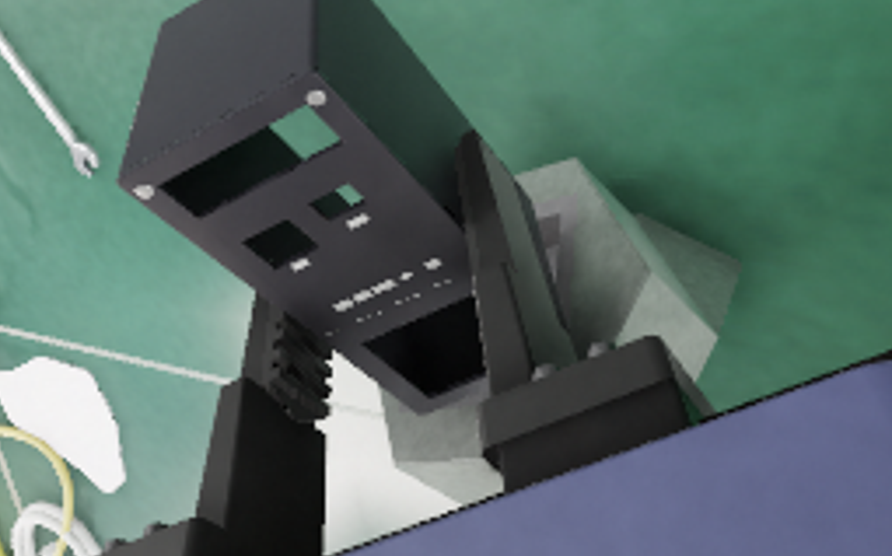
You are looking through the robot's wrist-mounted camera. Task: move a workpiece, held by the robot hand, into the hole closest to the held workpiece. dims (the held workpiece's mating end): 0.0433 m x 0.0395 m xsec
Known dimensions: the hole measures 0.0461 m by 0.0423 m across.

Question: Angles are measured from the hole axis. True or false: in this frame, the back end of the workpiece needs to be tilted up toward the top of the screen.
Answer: False
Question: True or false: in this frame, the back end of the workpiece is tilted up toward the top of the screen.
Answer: True
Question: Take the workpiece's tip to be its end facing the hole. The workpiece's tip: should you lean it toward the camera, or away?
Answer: toward
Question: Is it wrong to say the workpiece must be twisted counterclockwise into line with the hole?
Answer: Yes
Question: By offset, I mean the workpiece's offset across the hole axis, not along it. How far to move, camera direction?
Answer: 18.3 mm away from the camera.
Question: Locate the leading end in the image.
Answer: (480, 303)
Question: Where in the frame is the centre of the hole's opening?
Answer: (489, 300)
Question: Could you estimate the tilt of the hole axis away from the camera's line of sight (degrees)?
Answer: 46.5
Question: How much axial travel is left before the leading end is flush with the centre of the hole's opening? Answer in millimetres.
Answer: 19.4 mm
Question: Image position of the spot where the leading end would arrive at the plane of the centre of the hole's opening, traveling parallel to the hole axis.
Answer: (525, 338)
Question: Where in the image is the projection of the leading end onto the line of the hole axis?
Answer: (446, 266)
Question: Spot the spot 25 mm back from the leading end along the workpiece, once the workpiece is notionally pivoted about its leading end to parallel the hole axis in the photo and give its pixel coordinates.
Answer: (415, 252)
